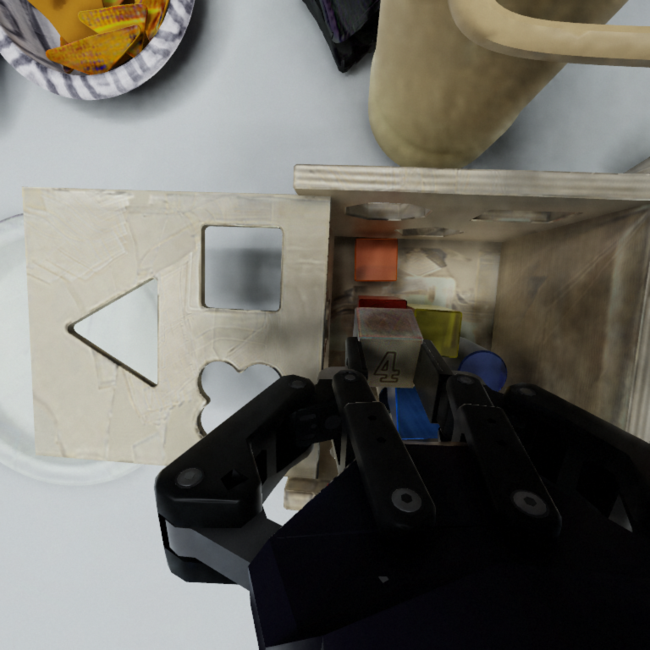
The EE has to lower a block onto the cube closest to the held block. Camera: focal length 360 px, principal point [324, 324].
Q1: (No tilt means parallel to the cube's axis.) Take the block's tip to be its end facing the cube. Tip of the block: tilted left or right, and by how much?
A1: Left by 3°
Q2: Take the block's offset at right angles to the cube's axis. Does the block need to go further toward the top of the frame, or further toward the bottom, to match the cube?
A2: Further toward the top
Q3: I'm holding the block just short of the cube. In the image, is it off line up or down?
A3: down
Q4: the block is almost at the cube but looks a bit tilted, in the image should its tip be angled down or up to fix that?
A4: its tip should be angled down.
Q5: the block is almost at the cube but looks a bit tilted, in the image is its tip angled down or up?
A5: its tip is angled up.
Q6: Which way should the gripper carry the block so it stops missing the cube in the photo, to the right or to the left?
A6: It should carry it to the right.
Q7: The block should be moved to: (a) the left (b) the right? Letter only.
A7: b
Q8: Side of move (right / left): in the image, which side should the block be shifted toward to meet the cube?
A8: Right
